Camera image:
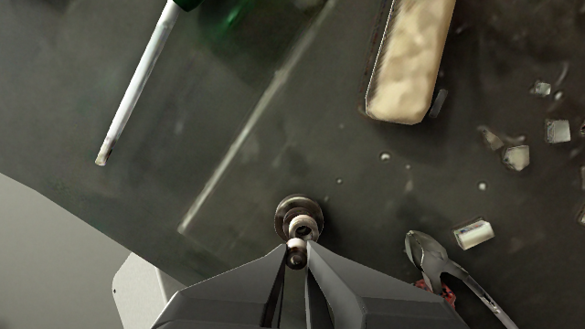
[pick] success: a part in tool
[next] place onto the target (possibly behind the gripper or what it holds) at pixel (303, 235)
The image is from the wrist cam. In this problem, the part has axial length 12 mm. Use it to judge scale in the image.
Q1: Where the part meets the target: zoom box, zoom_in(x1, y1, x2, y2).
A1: zoom_in(240, 190, 340, 290)
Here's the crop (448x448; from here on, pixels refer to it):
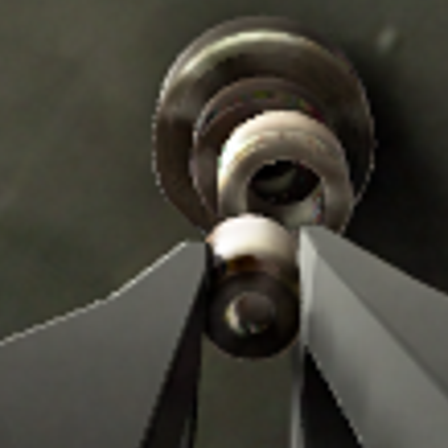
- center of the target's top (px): (285, 202)
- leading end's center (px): (251, 257)
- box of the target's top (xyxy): [218, 139, 352, 264]
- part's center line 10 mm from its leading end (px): (250, 309)
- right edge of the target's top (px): (353, 201)
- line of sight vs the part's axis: 32 deg
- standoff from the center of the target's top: 0.004 m
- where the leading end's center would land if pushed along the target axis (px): (251, 239)

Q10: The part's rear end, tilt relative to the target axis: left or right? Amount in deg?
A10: 0 deg

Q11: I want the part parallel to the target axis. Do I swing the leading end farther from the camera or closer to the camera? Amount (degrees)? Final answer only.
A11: farther, 1 deg

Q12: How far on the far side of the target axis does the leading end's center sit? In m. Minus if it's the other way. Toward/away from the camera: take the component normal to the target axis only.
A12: 0.005

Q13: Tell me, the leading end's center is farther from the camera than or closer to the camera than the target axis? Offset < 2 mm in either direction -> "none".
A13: farther

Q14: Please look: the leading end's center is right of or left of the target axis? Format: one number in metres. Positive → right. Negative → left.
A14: -0.004
